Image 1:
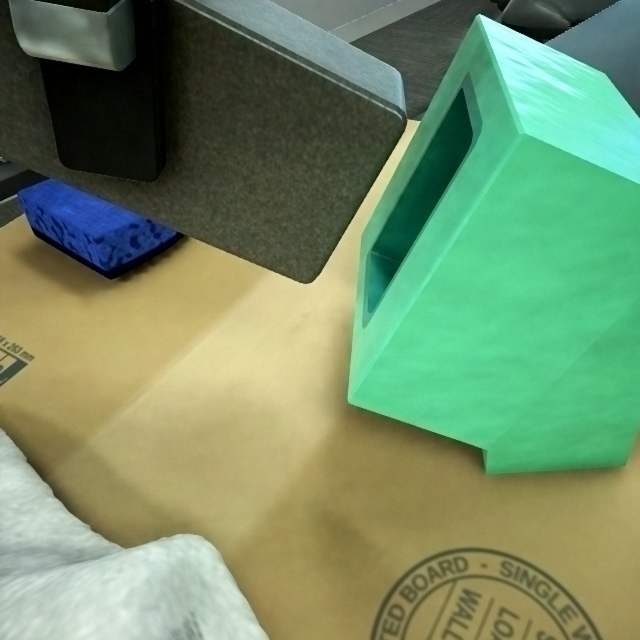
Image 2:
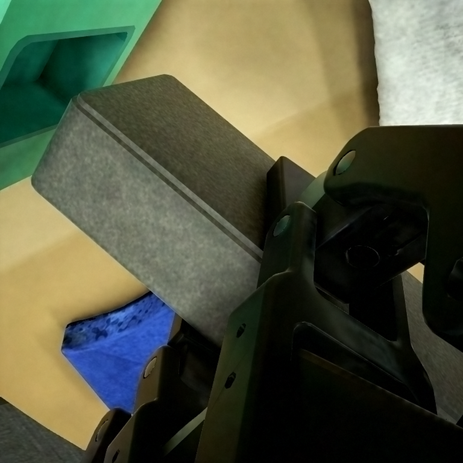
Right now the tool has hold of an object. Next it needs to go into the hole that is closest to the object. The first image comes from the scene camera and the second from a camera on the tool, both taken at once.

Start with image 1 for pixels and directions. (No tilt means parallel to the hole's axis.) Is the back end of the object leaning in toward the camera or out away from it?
toward
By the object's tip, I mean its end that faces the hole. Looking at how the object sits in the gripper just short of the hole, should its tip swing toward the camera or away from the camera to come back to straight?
Its tip should swing 3° toward the camera.
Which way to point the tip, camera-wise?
Toward the camera.
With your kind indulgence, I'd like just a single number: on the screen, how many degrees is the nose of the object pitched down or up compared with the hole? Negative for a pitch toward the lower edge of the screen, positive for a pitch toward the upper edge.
-3°
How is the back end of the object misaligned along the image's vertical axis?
Tilted up
